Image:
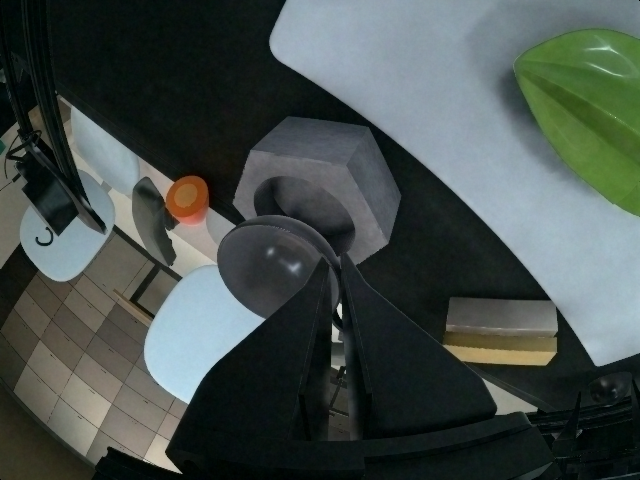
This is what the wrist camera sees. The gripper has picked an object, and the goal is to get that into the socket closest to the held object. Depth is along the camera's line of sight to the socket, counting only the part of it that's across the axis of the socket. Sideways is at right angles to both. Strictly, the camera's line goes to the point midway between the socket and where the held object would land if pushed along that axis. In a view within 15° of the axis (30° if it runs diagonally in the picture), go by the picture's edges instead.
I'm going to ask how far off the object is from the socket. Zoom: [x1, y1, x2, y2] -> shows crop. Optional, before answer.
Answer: [150, 120, 370, 340]
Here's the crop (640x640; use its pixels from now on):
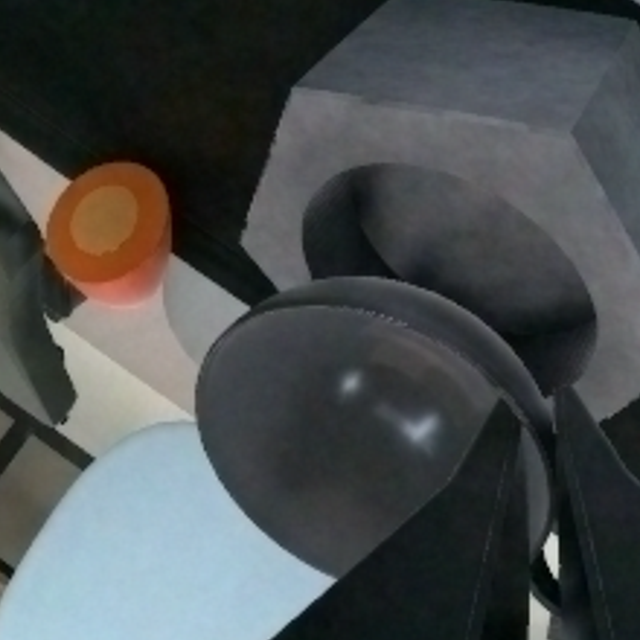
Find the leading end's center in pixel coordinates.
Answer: (425, 363)
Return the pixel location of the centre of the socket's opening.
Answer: (441, 296)
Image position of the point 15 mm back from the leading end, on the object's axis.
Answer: (391, 421)
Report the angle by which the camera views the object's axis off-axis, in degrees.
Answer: 40
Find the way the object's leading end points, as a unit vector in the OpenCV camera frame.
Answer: [0.26, -0.54, 0.80]
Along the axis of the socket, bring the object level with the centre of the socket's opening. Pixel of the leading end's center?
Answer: (438, 341)
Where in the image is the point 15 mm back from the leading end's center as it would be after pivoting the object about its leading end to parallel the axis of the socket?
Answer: (383, 437)
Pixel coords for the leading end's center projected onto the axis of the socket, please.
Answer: (428, 318)
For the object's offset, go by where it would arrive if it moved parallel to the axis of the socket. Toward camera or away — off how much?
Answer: 10.5 mm away from the camera.
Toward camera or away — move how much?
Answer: 10.5 mm toward the camera.
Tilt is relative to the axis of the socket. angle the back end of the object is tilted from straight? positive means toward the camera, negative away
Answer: +17°
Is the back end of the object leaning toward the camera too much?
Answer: Yes
